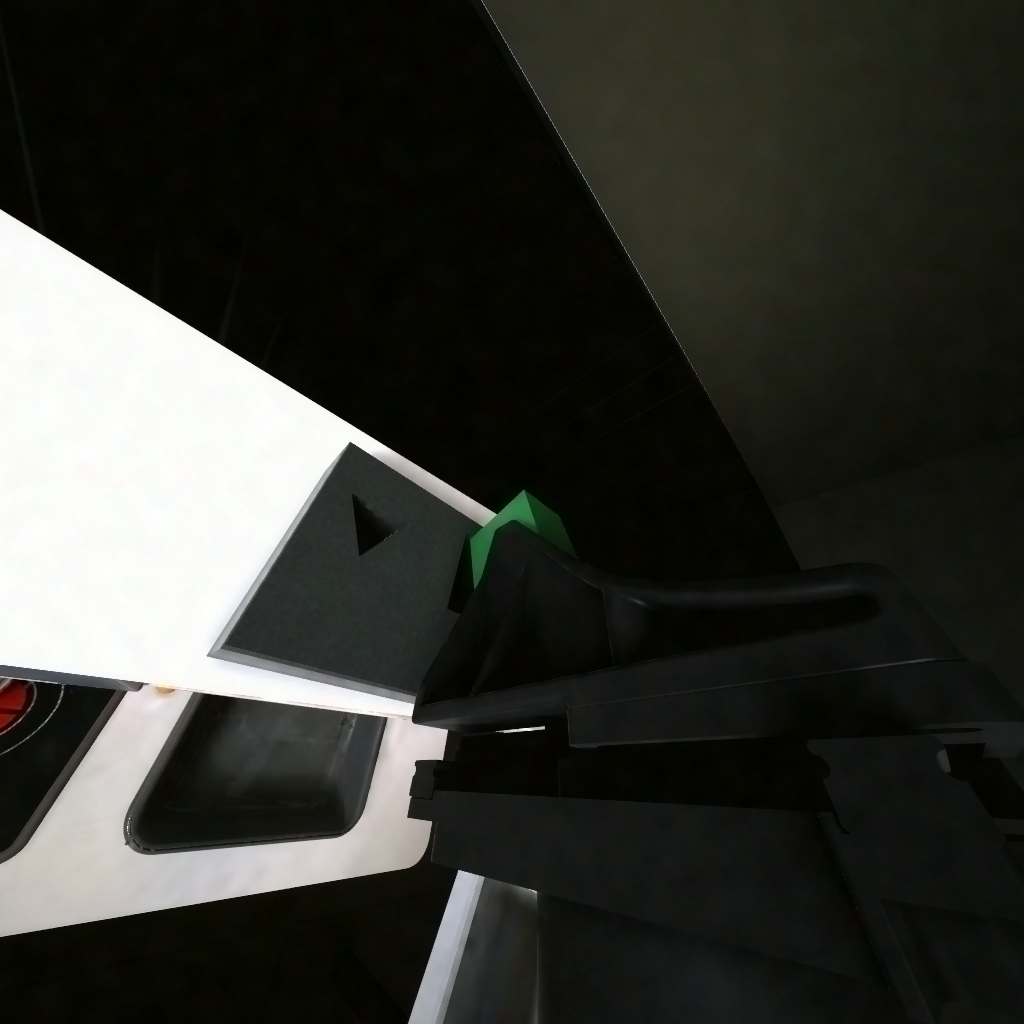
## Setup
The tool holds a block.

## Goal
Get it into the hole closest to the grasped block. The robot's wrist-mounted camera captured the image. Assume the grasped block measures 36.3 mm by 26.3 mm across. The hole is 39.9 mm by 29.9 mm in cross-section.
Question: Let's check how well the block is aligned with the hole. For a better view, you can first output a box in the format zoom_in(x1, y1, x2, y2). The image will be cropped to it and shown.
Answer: zoom_in(400, 510, 560, 670)
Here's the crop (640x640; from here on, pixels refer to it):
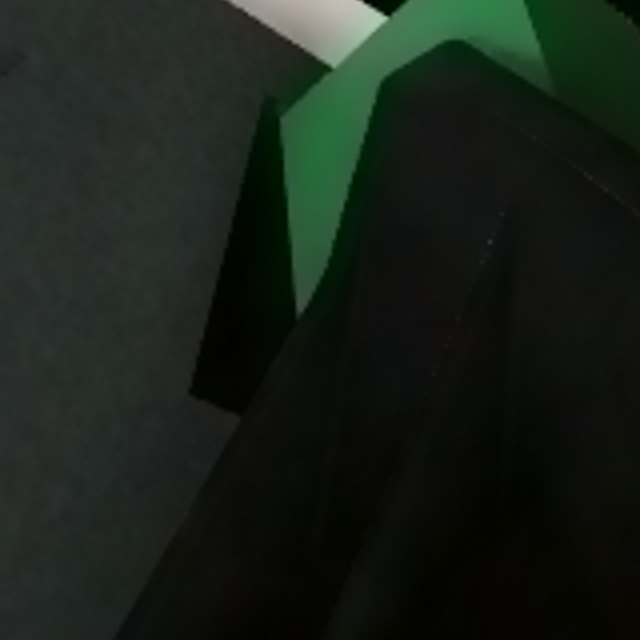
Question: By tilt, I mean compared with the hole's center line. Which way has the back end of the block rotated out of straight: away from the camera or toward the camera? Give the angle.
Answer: Away from the camera, 13°
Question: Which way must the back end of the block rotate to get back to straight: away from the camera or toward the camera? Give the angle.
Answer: Toward the camera, 13°
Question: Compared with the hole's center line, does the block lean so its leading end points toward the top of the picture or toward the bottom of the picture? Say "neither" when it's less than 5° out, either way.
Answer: down
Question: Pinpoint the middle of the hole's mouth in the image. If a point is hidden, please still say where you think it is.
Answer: [323, 280]
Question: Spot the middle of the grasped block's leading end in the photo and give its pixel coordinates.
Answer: [371, 267]
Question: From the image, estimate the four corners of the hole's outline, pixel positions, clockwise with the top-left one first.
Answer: [265, 92], [429, 191], [384, 479], [188, 394]
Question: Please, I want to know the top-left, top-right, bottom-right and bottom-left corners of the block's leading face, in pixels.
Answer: [279, 118], [427, 203], [473, 430], [299, 350]
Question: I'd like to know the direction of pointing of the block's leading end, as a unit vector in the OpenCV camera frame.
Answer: [-0.69, 0.63, 0.35]
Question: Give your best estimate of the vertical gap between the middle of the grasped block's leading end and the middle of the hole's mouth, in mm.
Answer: 9
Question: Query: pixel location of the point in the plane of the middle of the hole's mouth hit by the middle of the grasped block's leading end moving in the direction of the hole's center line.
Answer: [324, 282]
